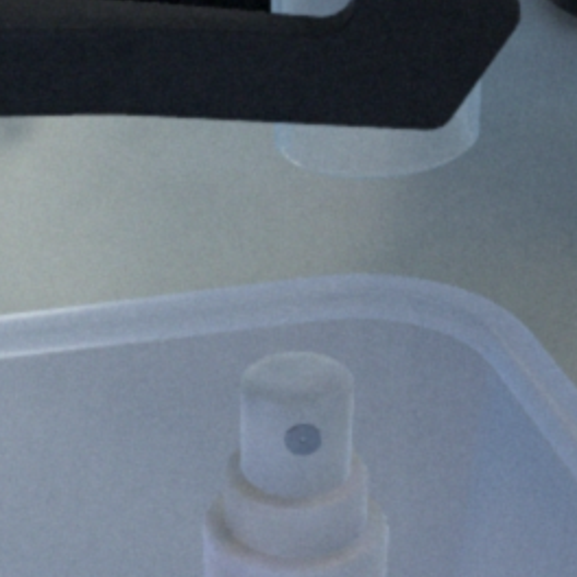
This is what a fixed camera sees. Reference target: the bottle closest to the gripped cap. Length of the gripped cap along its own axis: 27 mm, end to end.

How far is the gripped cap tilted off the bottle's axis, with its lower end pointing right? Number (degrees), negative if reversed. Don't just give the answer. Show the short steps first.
Lower end at (375, 139)
10 mm back along its center line: (375, 53)
If it were straight, that would be at (379, 52)
The difference has a component of 3.7 px left
At about 9.72 px/mm, that's 3.7 / 9.72 = 0.4 mm
Its rear end leans asin(0.4 / 10) = 2° that way, so its lower end points right
Answer: 2

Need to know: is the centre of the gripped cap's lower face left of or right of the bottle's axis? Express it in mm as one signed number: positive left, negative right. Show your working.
Lower end at (375, 139), bottle at (297, 375)
Gap along the axis ≈ 30.6 mm
Pushed straight on, it lands at (363, 375)
Its miss has a component of 66.3 px right
Scale that way ≈ 8.44 px/mm
Offset = 66.3 / 8.44 = 7.9 mm
Answer: -7.9

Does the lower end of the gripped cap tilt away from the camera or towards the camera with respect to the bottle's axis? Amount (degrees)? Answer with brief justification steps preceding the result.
If it were straight, the gripped cap would be seen about 68° from end-on
It's seen about 67° from end-on
Its rear end leans 68 - 67 = 1° towards the camera, so its lower end points away from the camera
Answer: away, 1 deg

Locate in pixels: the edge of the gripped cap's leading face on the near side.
(375, 180)

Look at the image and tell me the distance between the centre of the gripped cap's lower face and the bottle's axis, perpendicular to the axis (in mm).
7.9 mm
